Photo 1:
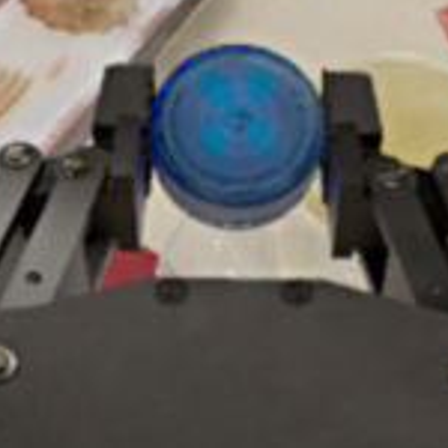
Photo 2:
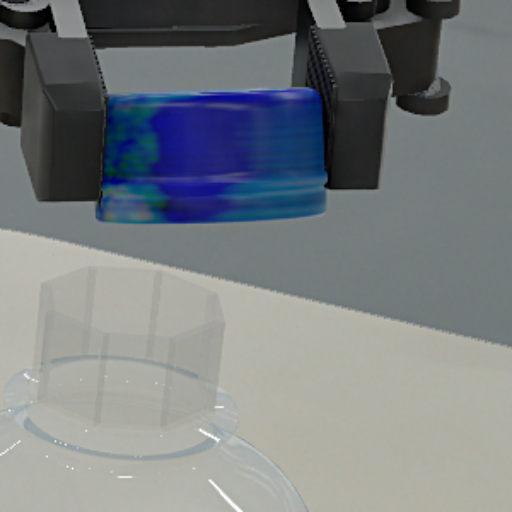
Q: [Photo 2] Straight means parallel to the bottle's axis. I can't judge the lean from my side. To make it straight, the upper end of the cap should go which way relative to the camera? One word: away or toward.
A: toward
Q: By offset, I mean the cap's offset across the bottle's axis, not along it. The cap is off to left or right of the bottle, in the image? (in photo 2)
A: Right
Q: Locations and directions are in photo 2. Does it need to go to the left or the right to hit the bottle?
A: left
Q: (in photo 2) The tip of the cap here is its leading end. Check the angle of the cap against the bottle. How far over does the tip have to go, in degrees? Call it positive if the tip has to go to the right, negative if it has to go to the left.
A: -8°
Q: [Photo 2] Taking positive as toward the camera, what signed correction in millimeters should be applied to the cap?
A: +3 mm
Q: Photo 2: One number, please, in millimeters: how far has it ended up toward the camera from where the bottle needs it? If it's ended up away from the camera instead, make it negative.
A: -3 mm
